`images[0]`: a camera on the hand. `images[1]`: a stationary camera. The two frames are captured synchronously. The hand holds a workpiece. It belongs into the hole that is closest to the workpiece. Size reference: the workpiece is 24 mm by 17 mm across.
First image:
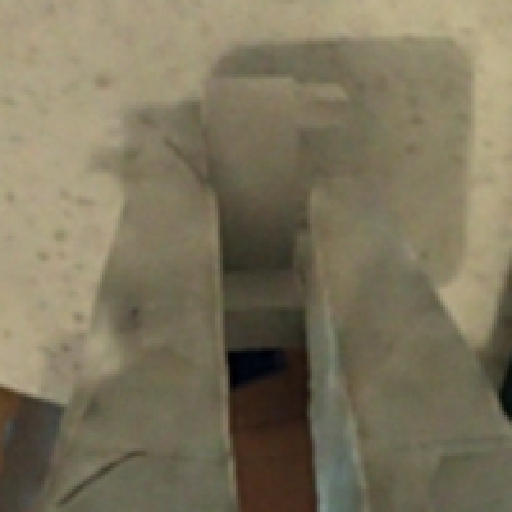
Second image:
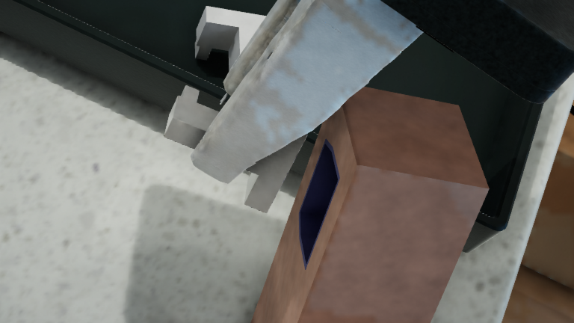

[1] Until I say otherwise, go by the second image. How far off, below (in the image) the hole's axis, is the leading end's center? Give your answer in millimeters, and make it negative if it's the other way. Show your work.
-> Leading end at [289, 156], hole at [317, 200]
Gap along the axis ≈ 7.1 mm
Pushed straight in, it lands at [317, 162]
Its miss has a component of 37.6 px up in the image
Scale that way ≈ 4.21 px/mm
Offset = 37.6 / 4.21 = 8.9 mm
Final answer: -8.9
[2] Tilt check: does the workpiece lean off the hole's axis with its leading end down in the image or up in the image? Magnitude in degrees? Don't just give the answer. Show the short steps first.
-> Leading end at [289, 156]
30 mm back along its center line: [172, 109]
If it were straight, that would be at [166, 134]
The difference has a component of 25.7 px up in the image
At about 4.27 px/mm, that's 25.7 / 4.27 = 6.0 mm
Its rear end leans asin(6.0 / 30) = 12° that way, so its leading end points down in the image
Final answer: down, 12°
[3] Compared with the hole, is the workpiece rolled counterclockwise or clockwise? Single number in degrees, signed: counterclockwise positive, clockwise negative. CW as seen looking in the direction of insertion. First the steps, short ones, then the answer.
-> Across its leading end, its midline runs from [269, 195] to [309, 117]
Matched to the hole, that would run from [269, 195] to [309, 117]
So it's rolled about 0°
Final answer: 0
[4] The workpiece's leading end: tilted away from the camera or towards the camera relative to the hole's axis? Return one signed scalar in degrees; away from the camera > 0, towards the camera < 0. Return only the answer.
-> -5
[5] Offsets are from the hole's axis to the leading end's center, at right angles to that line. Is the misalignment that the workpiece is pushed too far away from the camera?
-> Yes
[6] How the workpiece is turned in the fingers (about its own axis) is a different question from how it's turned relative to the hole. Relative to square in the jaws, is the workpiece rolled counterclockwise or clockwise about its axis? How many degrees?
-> counterclockwise, 1°
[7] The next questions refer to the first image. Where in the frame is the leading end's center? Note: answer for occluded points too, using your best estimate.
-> [273, 300]
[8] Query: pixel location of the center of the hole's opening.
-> [210, 347]
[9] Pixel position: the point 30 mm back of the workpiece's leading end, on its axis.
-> [274, 82]
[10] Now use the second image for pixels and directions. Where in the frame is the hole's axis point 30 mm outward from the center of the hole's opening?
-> [193, 178]
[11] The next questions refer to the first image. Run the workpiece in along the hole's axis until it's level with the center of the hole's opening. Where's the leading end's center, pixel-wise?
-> [282, 346]
